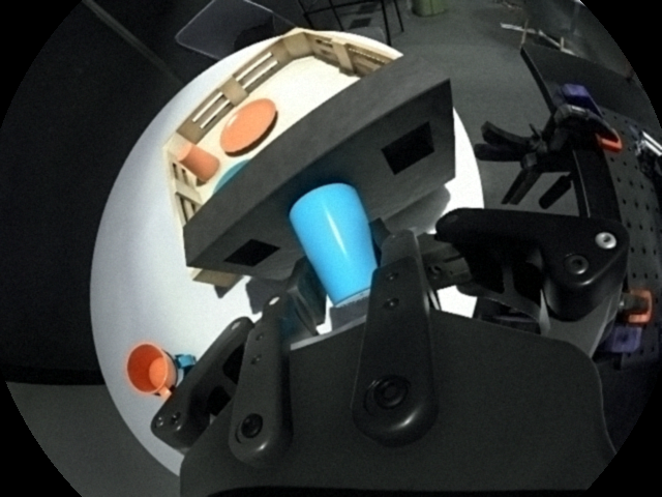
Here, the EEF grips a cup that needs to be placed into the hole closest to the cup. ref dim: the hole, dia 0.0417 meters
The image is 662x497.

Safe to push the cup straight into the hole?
No. Move the cup 2.4 mm away from the camera. Then push it straight in.
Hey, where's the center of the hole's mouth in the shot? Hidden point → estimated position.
(322, 205)
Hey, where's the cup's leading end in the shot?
(323, 207)
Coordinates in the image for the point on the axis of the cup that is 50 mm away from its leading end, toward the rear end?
(359, 289)
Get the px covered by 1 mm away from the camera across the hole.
0.9
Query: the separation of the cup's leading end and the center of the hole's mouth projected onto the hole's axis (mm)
2.9 mm
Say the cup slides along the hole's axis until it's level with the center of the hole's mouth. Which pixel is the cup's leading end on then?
(322, 203)
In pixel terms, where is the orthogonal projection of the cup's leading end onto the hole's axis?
(324, 209)
